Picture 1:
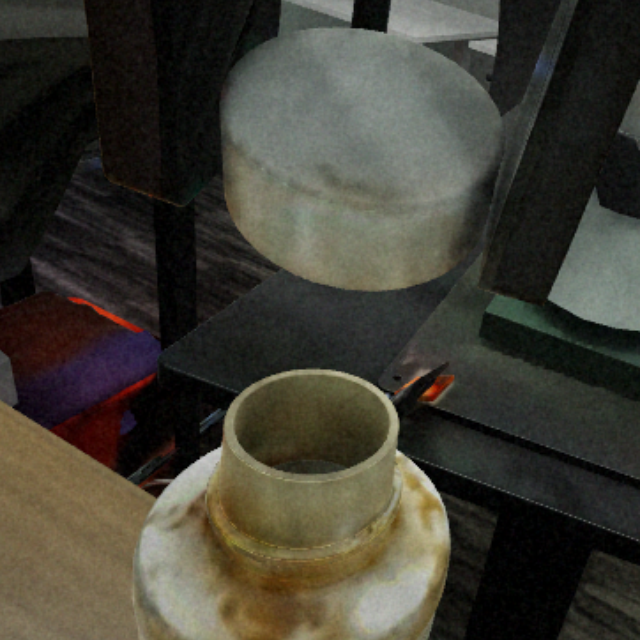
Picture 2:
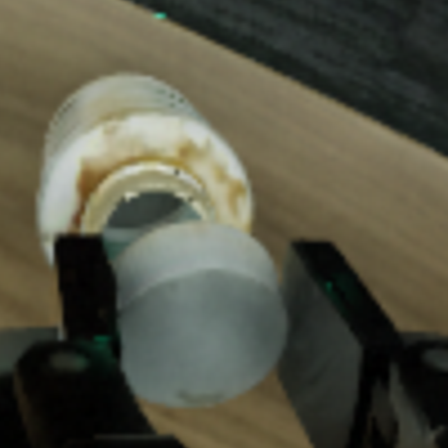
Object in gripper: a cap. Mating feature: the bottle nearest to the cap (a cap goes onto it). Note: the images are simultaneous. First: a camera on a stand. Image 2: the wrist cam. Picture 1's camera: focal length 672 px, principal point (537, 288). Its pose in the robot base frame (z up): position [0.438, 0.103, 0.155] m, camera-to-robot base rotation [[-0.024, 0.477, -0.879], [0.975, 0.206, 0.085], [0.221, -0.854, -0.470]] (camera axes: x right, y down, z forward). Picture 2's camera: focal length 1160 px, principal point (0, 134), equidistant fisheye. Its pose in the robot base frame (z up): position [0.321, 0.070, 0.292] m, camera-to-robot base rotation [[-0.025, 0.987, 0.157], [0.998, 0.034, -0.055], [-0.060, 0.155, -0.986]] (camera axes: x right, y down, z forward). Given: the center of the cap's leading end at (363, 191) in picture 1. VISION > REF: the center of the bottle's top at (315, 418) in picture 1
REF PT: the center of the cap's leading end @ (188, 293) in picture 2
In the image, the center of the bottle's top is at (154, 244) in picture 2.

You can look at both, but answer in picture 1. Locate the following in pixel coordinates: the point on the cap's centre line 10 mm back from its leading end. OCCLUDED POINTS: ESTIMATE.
(371, 118)

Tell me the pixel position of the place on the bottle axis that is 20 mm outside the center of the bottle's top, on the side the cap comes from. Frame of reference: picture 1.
(326, 284)

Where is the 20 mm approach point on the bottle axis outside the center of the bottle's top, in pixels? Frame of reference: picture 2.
(163, 275)

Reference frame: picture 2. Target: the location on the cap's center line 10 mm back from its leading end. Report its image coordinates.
(198, 337)

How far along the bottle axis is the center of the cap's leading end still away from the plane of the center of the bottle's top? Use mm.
32 mm

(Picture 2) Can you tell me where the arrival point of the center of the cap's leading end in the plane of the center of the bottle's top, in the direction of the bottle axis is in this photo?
(170, 241)

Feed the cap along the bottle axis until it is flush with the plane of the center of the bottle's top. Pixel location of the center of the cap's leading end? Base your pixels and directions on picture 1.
(338, 419)

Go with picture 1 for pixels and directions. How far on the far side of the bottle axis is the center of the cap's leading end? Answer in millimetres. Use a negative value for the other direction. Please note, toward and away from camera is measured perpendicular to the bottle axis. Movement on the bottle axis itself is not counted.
0

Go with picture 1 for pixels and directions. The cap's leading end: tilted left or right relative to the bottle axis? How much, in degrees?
0°

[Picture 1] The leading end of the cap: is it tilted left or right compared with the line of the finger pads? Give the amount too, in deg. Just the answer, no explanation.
1° left

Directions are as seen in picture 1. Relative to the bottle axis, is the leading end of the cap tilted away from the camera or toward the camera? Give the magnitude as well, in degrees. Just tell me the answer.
22° away

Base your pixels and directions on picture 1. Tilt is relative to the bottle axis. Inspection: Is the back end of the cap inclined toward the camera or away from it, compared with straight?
The back end is inclined 22° toward the camera.
